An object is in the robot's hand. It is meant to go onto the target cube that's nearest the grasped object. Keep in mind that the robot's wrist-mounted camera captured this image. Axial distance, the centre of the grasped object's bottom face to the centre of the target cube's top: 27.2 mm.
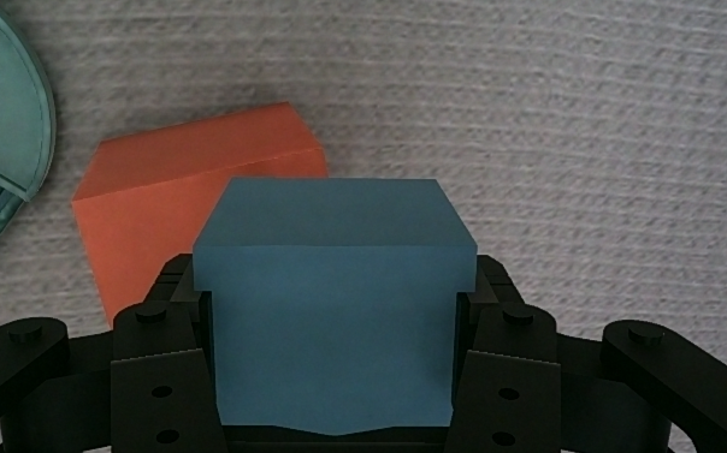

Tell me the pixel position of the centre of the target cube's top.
[226, 286]
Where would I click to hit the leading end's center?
[333, 274]
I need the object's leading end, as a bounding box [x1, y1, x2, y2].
[231, 176, 435, 364]
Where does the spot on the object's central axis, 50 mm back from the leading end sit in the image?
[333, 371]
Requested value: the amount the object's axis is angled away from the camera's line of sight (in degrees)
21 deg
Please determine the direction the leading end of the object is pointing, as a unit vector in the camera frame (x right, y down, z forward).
[0.01, -0.26, 0.96]
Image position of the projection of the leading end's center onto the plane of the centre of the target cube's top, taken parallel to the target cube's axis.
[314, 236]
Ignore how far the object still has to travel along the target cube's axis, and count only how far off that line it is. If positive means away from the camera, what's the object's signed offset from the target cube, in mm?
-7.0 mm
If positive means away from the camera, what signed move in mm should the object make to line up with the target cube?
+7.0 mm
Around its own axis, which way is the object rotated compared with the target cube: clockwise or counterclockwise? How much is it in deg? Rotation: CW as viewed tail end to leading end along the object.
clockwise, 10 deg
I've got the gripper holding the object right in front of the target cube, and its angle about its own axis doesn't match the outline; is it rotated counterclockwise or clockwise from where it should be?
It's rotated 10° clockwise from where it should be.
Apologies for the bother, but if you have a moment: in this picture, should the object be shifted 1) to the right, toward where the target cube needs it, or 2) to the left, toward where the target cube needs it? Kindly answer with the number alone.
2
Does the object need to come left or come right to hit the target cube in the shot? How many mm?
Left, 28.2 mm
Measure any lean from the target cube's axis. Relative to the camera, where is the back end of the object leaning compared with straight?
Toward the camera
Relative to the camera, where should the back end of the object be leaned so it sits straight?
Away from the camera
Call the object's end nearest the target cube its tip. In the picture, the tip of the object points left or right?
right
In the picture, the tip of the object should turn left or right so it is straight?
left
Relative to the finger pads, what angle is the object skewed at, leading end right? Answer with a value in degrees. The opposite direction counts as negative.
0
